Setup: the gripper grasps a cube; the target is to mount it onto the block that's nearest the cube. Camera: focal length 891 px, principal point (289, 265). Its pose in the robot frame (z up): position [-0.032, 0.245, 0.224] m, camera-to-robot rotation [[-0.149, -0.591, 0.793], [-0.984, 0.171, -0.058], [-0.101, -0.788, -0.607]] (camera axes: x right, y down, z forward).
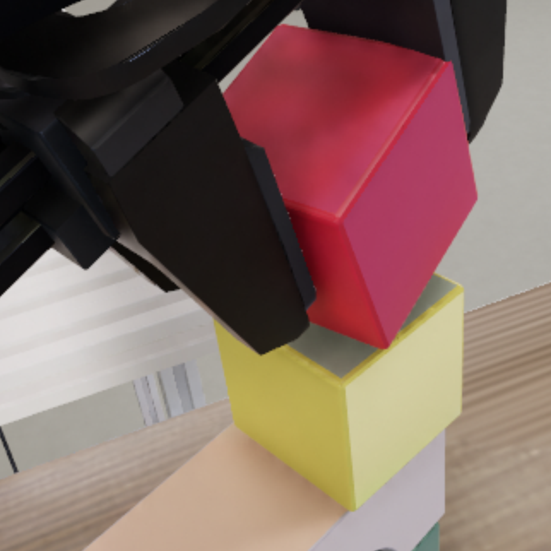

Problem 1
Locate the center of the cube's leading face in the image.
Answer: (355, 247)
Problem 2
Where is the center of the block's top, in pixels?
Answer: (335, 292)
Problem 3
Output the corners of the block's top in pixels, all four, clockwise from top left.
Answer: (205, 301), (331, 218), (467, 284), (340, 387)
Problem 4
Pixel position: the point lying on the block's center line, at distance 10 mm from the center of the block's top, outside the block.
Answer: (330, 242)
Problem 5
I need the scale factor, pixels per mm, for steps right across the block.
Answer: 6.3
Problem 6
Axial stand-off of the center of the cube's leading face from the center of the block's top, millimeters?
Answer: 6.8 mm
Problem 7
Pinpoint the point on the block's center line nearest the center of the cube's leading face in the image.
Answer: (332, 258)
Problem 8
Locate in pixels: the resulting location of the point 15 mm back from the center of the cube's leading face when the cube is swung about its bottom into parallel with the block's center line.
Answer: (350, 165)
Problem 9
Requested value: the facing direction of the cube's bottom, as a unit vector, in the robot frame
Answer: [0.21, -0.22, -0.95]
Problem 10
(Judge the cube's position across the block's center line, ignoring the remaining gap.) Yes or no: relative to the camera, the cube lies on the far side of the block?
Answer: Yes
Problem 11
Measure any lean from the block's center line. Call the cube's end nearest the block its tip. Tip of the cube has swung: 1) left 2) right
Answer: 2
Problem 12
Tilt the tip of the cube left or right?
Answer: Left
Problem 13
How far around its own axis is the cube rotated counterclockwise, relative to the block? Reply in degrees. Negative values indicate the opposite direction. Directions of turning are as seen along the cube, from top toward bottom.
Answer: 10
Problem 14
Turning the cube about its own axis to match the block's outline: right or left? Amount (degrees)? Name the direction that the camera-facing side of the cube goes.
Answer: 10° left
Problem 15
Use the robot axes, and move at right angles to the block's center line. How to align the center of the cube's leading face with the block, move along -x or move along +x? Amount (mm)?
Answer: 1.9 mm -x
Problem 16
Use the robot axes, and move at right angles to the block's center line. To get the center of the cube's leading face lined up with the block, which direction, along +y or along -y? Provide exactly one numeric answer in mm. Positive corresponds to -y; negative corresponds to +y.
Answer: -4.1
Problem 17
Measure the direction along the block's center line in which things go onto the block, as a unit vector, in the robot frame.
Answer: [0.00, 0.00, -1.00]
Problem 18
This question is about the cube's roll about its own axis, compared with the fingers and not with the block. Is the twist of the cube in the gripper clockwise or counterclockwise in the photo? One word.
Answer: counterclockwise
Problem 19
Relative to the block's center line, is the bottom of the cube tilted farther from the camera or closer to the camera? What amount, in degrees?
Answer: 14° farther
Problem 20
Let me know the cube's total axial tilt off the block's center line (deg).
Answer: 18
